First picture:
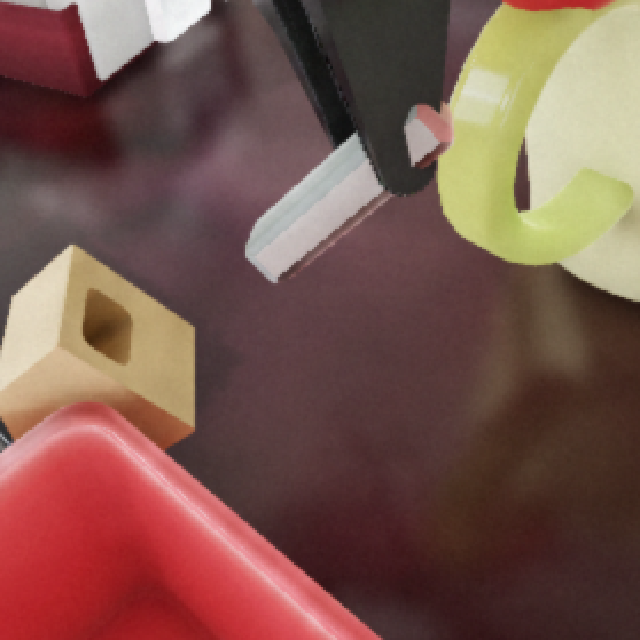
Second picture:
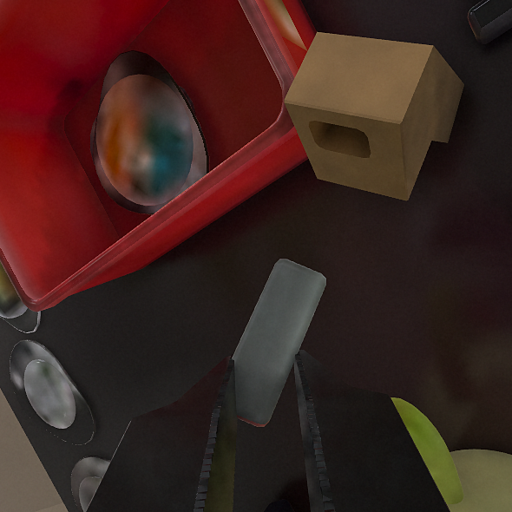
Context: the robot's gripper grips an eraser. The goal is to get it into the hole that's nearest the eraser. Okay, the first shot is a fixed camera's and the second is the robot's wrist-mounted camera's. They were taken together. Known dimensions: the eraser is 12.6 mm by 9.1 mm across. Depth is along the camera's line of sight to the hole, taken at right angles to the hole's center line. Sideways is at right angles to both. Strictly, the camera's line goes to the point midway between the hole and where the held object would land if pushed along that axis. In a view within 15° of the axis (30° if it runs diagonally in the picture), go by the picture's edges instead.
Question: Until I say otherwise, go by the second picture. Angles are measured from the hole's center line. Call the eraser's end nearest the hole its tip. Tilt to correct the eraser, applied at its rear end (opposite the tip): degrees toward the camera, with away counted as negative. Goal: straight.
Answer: -4°
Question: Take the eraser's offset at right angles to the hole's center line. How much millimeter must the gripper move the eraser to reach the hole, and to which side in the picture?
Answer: 4.3 mm to the left
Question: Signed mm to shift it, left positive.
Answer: 4.3 mm
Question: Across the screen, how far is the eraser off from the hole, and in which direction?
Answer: 4.3 mm to the right
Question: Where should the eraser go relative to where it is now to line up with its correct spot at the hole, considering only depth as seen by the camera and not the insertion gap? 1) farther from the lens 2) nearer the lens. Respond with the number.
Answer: 2
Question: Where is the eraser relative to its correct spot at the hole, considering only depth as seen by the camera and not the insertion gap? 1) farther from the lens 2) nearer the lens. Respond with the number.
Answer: 1
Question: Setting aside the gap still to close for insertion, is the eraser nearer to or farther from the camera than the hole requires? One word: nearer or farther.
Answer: farther
